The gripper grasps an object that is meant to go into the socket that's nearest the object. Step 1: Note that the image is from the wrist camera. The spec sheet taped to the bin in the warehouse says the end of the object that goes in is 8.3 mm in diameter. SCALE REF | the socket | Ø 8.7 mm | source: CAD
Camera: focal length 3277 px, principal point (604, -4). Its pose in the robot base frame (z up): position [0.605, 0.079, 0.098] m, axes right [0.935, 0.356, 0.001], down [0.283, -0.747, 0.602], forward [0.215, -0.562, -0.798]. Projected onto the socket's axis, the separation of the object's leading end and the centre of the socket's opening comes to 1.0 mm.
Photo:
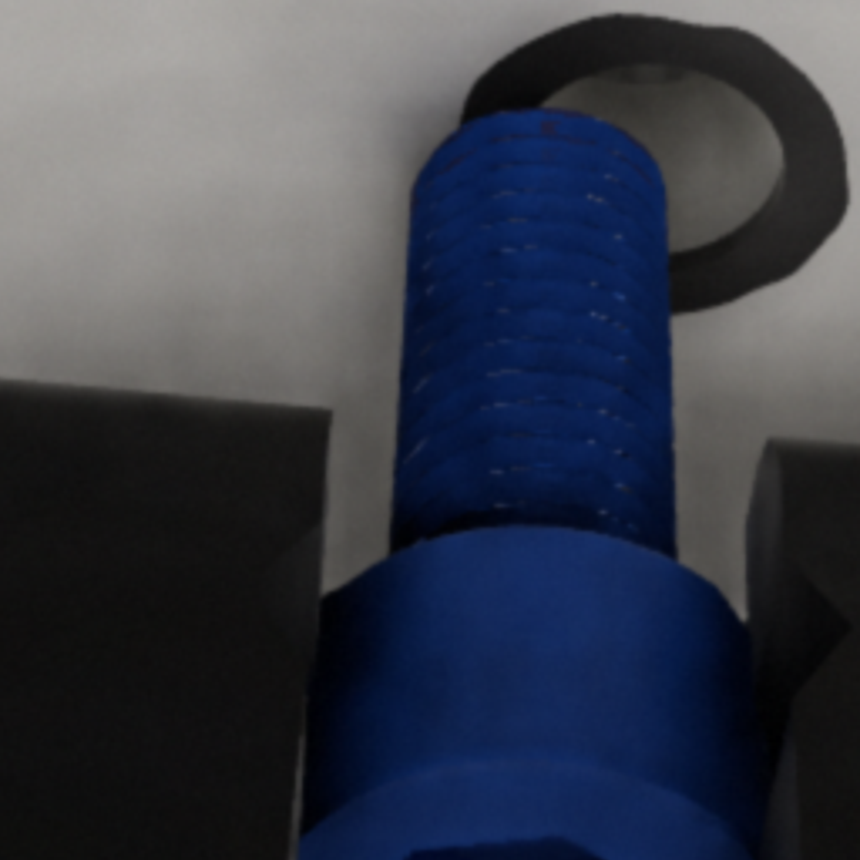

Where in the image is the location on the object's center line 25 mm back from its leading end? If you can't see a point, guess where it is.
(522, 820)
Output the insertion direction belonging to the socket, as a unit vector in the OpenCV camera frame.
[0.00, -0.60, 0.80]
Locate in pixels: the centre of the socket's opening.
(648, 171)
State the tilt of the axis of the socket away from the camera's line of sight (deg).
40°
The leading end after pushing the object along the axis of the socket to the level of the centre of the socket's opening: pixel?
(539, 175)
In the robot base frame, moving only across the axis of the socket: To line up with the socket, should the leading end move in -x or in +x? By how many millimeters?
+x, 3.2 mm
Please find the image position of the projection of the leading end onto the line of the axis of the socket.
(648, 192)
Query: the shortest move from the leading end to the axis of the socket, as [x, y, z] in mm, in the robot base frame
[3.2, 1.4, 0.0]
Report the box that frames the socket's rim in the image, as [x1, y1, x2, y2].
[512, 64, 784, 273]
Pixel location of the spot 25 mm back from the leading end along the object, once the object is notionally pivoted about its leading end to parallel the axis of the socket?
(525, 821)
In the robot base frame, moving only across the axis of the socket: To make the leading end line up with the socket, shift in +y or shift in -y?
+y
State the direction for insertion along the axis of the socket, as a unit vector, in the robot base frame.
[0.00, 0.00, -1.00]
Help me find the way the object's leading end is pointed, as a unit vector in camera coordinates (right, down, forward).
[0.00, -0.60, 0.80]
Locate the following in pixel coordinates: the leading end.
(539, 195)
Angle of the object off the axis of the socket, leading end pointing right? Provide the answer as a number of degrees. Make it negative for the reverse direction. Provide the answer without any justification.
0
